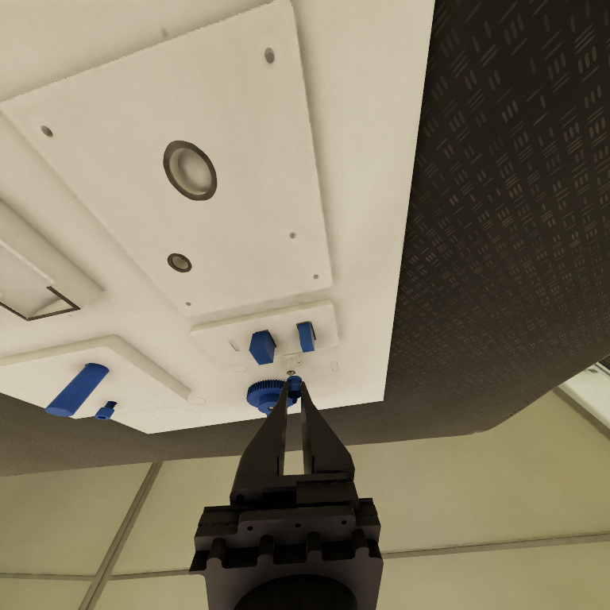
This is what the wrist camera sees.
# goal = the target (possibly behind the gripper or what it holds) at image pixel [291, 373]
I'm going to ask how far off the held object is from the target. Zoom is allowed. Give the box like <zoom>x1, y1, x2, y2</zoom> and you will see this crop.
<zoom>230, 320, 330, 420</zoom>
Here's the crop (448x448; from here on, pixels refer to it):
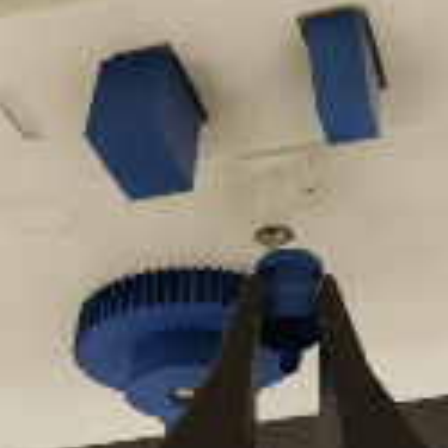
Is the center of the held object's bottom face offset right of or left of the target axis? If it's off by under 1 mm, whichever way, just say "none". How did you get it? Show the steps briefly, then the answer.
Leading end at [289, 268], target at [274, 238]
Gap along the axis ≈ 5.4 mm
Pushed straight on, it lands at [289, 244]
Its miss has a component of 15.0 px right
Scale that way ≈ 4.67 px/mm
Offset = 15.0 / 4.67 = 3.2 mm
=> Right
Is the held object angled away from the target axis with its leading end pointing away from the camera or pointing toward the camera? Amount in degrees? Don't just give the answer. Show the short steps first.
Leading end at [289, 268]
20 mm back along its center line: [288, 359]
If it were straight, that would be at [290, 365]
The difference has a component of 5.6 px toward the camera
At about 2.25 px/mm, that's 5.6 / 2.25 = 2.5 mm
Its back end leans asin(2.5 / 20) = 7° that way, so its leading end points away from the camera
=> Away, 7°
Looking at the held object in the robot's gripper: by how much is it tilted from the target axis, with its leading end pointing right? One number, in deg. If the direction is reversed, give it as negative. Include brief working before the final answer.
Leading end at [289, 268]
20 mm back along its center line: [288, 359]
If it were straight, that would be at [290, 365]
The difference has a component of 1.5 px left
At about 5.22 px/mm, that's 1.5 / 5.22 = 0.3 mm
Its back end leans asin(0.3 / 20) = 1° that way, so its leading end points right
=> 1
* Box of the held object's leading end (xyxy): [254, 246, 324, 288]
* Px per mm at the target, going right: 4.7
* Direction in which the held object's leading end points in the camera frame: [-0.04, -0.54, 0.84]
